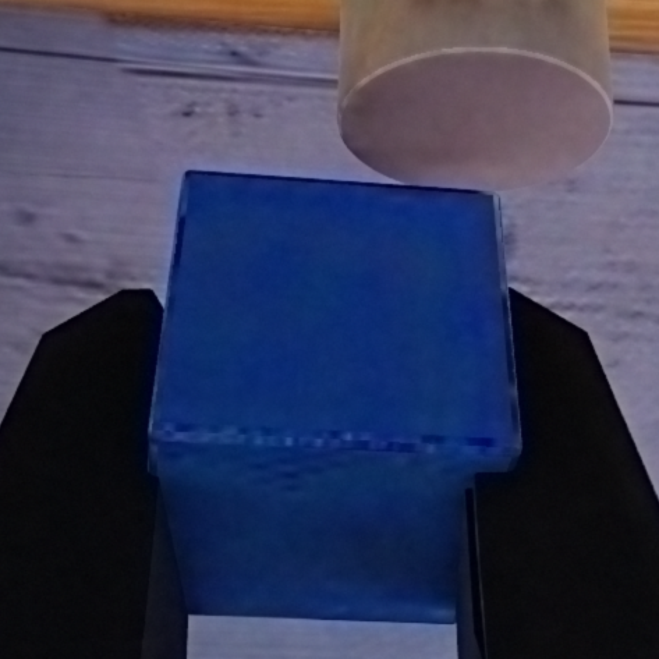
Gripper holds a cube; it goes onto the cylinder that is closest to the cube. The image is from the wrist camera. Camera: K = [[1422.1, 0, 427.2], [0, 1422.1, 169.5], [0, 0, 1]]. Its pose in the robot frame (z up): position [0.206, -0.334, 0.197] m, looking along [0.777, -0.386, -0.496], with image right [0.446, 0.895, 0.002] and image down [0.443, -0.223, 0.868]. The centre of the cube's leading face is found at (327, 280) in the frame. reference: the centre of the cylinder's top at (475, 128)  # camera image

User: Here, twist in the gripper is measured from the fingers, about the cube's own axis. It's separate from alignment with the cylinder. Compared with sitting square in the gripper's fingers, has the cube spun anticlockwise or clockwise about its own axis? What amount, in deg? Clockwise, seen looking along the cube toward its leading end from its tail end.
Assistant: clockwise, 7°
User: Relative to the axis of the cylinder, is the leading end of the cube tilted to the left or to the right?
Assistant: left
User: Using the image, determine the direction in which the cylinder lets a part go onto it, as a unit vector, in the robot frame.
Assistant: [0.00, 0.00, -1.00]
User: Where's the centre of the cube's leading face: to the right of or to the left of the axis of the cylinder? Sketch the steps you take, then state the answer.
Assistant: Leading end at (327, 280), cylinder at (475, 128)
Gap along the axis ≈ 18.0 mm
Pushed straight on, it lands at (333, 124)
Its miss has a component of 142.2 px to the left
Scale that way ≈ 9.54 px/mm
Offset = 142.2 / 9.54 = 14.9 mm
Answer: left
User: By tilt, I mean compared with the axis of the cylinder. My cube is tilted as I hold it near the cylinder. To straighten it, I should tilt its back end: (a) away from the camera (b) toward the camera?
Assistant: a
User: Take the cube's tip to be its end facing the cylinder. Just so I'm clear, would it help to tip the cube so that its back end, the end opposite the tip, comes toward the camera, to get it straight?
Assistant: No
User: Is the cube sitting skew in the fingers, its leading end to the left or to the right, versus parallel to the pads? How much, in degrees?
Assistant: 0°
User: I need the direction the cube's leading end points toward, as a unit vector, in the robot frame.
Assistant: [0.20, -0.14, -0.97]
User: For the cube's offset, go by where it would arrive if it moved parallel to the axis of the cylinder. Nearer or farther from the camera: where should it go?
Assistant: farther
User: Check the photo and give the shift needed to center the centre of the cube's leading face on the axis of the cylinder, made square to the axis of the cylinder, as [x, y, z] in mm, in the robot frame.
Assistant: [7.5, 12.9, 0.0]
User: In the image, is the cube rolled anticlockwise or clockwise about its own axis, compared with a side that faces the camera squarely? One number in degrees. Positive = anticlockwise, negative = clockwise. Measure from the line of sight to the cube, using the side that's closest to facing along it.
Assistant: -5
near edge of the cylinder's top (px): (482, 49)
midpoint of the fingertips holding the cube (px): (322, 372)
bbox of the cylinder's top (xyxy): [335, 49, 614, 196]
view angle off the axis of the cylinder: 59°
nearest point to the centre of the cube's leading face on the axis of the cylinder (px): (478, 284)
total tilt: 14°
